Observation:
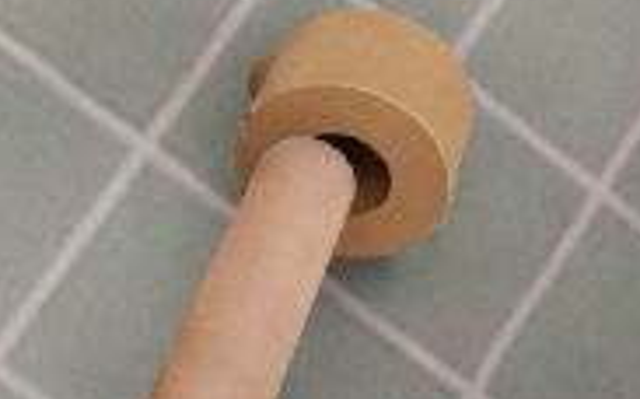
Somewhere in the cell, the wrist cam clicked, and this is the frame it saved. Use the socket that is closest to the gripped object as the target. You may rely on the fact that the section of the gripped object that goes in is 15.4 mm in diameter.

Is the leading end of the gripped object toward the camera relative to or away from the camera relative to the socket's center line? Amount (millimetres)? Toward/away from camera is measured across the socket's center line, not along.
0.4 mm toward

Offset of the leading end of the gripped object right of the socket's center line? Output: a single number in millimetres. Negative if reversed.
-4.4

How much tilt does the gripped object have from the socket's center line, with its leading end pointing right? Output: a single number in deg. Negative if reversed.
+1

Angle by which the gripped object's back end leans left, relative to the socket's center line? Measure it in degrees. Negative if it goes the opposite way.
+1

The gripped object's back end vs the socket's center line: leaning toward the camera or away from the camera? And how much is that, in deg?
1° away

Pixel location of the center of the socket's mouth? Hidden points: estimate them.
(339, 175)

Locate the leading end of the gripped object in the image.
(312, 165)

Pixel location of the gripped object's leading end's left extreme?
(272, 150)

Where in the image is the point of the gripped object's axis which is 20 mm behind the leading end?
(275, 251)

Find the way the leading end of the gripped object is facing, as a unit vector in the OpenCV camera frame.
[0.35, -0.68, 0.65]

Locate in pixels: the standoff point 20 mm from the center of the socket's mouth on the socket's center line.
(306, 260)

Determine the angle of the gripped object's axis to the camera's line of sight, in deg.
42

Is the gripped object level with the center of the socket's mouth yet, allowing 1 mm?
Yes

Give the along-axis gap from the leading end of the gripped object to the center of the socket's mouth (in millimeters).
0.6

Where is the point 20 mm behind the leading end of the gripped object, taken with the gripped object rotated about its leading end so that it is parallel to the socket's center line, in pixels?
(277, 250)

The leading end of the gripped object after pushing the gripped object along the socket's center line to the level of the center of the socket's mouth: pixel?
(313, 163)
